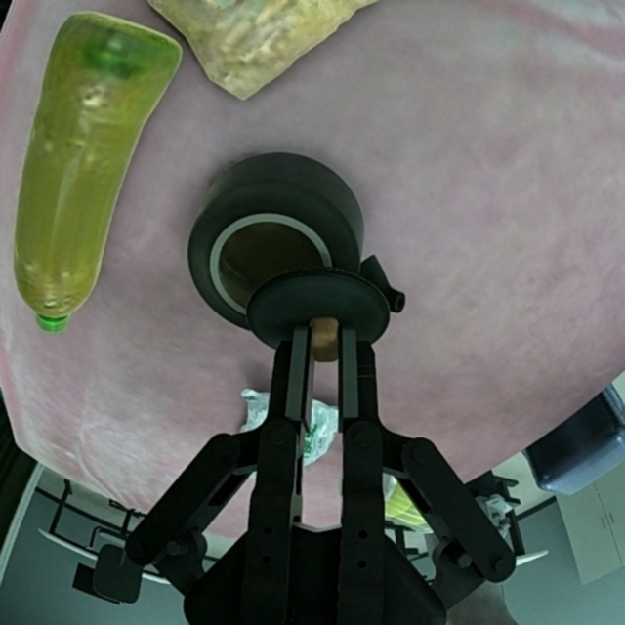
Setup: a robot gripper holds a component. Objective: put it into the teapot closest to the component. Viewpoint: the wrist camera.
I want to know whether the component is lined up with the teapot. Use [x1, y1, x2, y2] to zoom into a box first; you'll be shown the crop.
[120, 110, 490, 480]
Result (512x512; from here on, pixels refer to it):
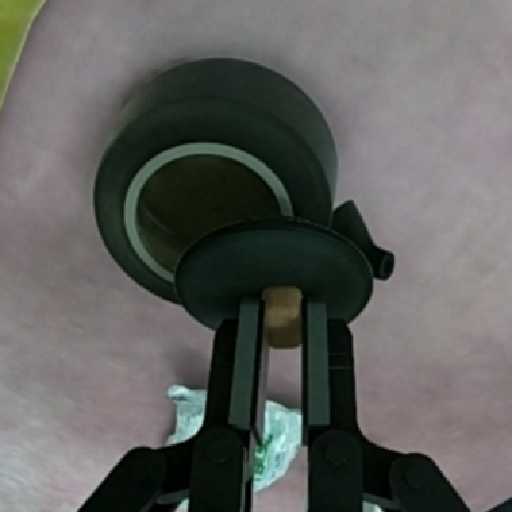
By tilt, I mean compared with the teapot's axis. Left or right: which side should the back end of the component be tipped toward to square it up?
Left
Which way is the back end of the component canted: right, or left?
It's canted right.
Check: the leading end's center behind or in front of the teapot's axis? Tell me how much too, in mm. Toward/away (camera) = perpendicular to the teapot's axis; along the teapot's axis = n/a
behind, 2.8 mm
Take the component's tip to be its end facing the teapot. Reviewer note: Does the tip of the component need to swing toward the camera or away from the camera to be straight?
The tip needs to swing 16° away from the camera.
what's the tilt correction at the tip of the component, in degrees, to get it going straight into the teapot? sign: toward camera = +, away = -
-16°
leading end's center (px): (273, 261)
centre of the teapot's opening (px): (206, 224)
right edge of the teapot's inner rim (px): (282, 234)
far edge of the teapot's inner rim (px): (202, 284)
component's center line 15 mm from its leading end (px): (273, 300)
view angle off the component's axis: 50°
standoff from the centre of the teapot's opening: 12.7 mm
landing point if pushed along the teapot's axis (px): (274, 240)
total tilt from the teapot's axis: 16°
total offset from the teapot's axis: 23.4 mm
